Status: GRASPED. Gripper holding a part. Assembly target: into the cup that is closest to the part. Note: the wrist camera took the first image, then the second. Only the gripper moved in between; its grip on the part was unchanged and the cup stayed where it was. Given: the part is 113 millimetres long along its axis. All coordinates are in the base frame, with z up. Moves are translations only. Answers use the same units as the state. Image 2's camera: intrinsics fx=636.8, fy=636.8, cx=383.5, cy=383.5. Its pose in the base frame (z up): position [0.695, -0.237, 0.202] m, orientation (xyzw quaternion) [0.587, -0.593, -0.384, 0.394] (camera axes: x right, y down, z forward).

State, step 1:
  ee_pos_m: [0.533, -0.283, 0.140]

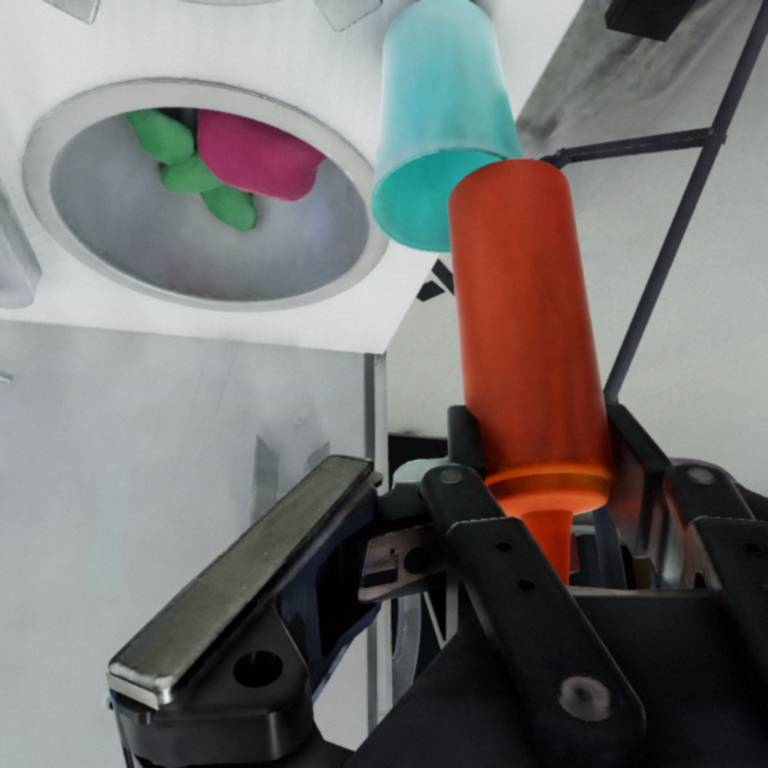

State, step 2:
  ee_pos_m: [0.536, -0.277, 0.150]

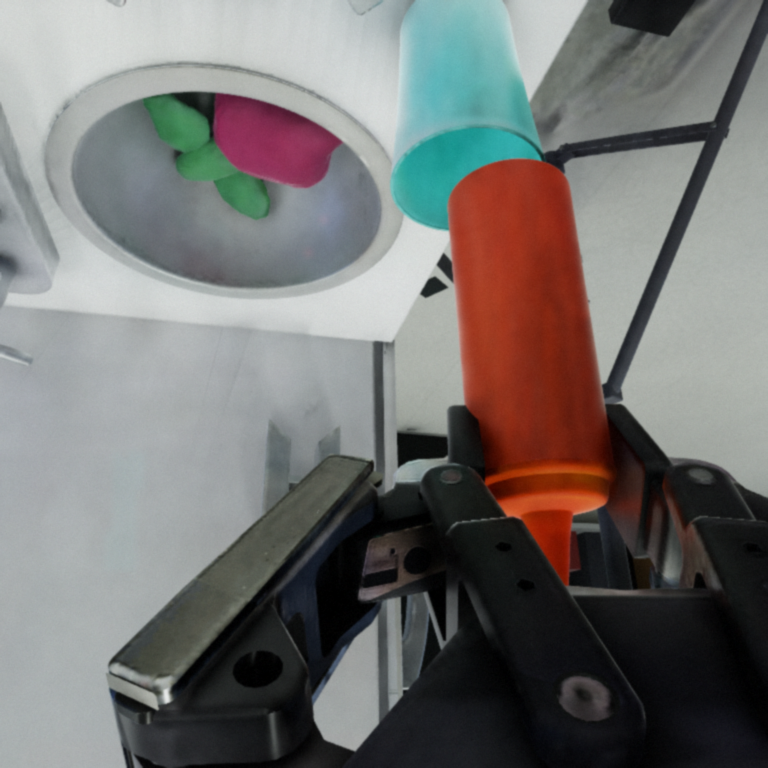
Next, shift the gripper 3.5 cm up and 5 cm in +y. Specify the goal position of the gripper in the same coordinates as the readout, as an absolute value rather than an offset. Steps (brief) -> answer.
Now at [0.536, -0.277, 0.150]
Move by [0.000, 0.050, 0.035]
x: 0.536 + 0.000 = 0.536
y: -0.277 + 0.050 = -0.227
z: 0.150 + 0.035 = 0.185
Final answer: [0.536, -0.227, 0.185]
